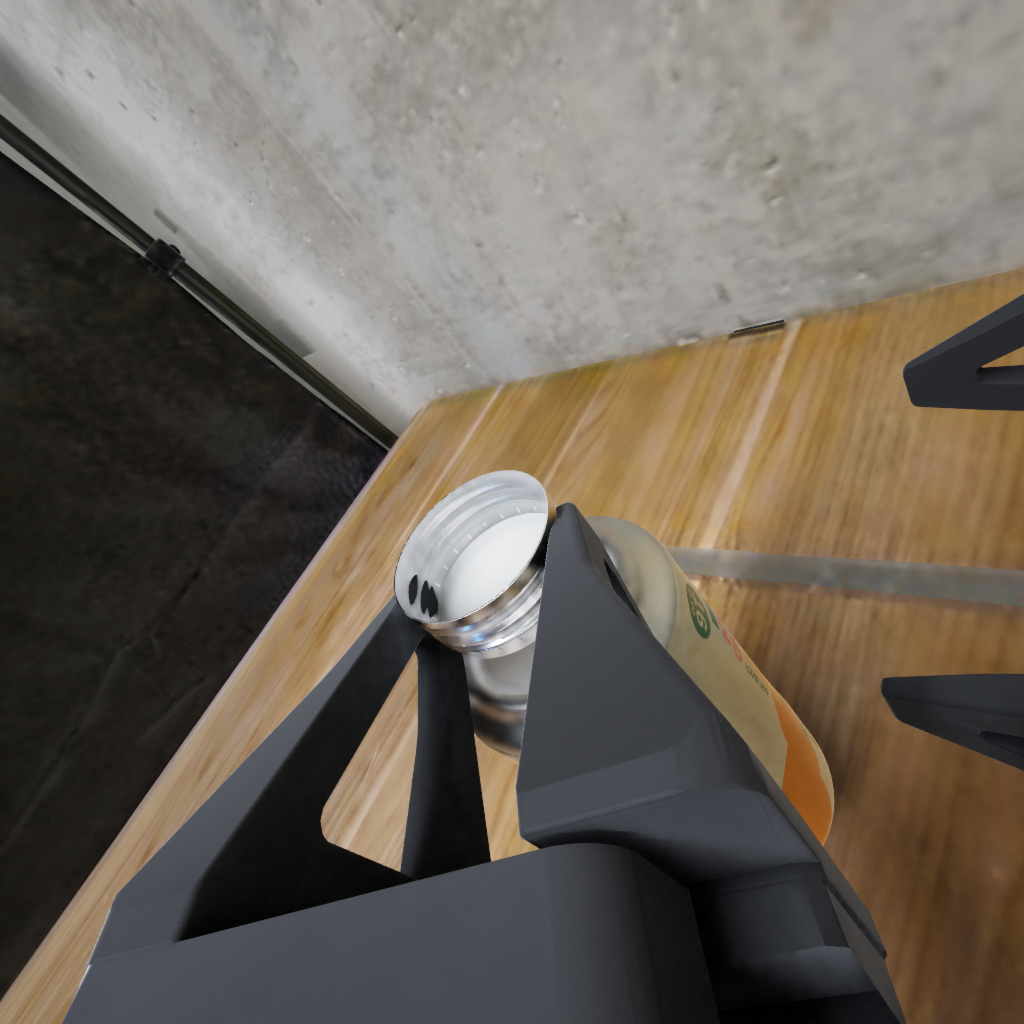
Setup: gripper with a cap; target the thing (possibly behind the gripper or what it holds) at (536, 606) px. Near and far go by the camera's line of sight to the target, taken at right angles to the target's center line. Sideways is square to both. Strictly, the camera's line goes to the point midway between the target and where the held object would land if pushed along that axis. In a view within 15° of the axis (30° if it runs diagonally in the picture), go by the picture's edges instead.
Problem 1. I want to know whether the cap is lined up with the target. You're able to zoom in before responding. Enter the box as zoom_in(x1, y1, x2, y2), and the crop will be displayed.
zoom_in(360, 450, 740, 830)
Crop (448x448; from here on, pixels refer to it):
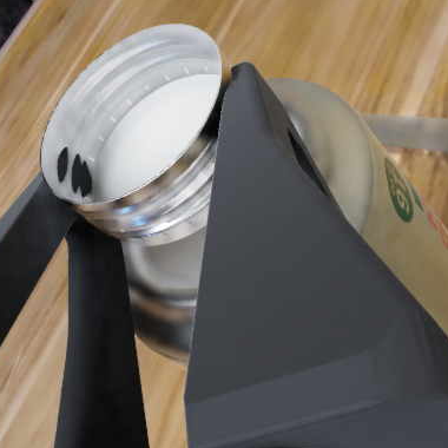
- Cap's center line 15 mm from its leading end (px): (132, 113)
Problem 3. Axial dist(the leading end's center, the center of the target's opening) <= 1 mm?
No
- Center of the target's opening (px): (207, 183)
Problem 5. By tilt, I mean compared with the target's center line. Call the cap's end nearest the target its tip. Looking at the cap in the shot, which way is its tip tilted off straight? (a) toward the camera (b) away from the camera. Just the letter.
b
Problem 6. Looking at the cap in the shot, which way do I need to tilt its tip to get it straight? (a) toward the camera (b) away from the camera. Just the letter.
a
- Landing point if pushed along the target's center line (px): (216, 193)
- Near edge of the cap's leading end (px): (231, 207)
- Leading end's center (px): (176, 158)
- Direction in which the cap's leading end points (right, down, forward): [0.53, 0.61, 0.60]
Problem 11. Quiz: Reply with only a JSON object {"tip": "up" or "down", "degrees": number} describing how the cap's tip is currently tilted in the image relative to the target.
{"tip": "down", "degrees": 3}
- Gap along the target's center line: 13.6 mm
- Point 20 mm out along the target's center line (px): (148, 131)
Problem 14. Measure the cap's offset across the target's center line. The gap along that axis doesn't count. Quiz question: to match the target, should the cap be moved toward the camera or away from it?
Away from it
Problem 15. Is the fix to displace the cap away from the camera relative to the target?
Yes
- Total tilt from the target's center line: 5°
